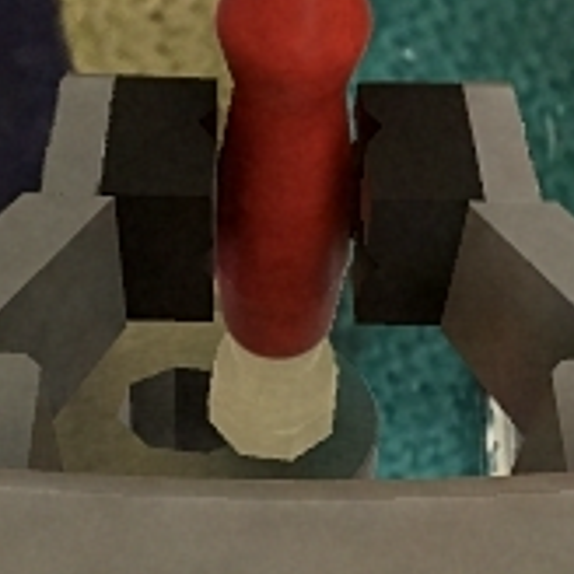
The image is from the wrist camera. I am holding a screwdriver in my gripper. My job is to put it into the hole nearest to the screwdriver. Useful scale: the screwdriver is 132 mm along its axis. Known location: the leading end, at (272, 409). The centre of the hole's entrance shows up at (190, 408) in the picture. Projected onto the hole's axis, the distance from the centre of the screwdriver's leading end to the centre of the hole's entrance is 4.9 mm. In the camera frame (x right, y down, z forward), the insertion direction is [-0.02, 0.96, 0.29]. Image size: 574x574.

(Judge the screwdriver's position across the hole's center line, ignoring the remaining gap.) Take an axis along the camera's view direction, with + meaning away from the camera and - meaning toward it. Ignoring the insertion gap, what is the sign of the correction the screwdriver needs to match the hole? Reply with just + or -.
+
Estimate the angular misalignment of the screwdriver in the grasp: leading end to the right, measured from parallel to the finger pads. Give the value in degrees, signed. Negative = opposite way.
0.2
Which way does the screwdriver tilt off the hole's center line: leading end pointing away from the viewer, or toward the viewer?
Away
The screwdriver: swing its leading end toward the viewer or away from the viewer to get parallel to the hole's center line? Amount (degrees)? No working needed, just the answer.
Toward, 19.1 degrees
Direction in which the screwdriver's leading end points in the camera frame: [-0.02, 0.81, 0.59]
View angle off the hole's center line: 52.2 degrees
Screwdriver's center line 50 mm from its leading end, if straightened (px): (288, 22)
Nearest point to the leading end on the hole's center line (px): (190, 378)
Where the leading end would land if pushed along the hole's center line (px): (271, 439)
